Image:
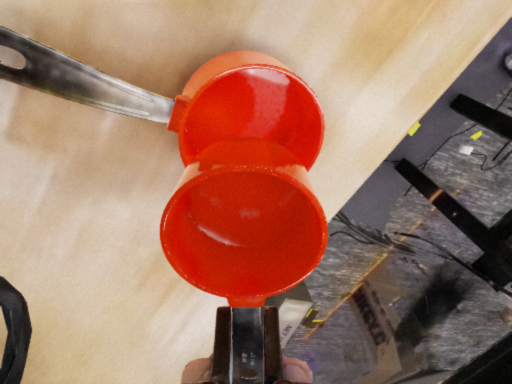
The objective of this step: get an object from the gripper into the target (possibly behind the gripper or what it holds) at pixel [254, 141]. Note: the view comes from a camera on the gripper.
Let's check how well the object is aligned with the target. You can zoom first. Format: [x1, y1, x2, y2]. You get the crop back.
[80, 10, 360, 290]
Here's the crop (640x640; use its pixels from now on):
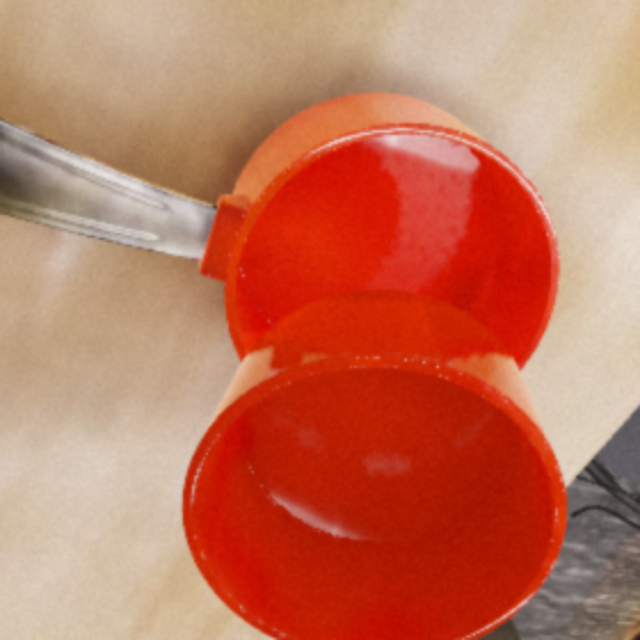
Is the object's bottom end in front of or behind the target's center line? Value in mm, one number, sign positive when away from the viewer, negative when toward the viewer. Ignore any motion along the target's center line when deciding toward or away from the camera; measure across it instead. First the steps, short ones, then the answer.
Leading end at (379, 428), target at (398, 300)
Gap along the axis ≈ 23.5 mm
Pushed straight in, it lands at (360, 368)
Its miss has a component of 49.6 px away from the viewer
Scale that way ≈ 3.97 px/mm
Offset = 49.6 / 3.97 = 12.5 mm
Answer: 12.5
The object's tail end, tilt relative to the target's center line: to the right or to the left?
Left
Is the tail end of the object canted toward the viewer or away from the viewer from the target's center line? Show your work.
Leading end at (379, 428)
30 mm back along its center line: (376, 519)
If it were straight, that would be at (412, 529)
The difference has a component of 19.0 px toward the viewer
At about 4.38 px/mm, that's 19.0 / 4.38 = 4.3 mm
Its tail end leans asin(4.3 / 30) = 8° that way, so its leading end points away from the viewer
Answer: Toward
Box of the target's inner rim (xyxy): [234, 136, 549, 431]
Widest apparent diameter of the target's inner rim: 323 px
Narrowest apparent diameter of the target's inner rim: 288 px
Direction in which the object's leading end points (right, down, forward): [-0.01, -0.49, 0.87]
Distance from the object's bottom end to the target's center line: 18.2 mm
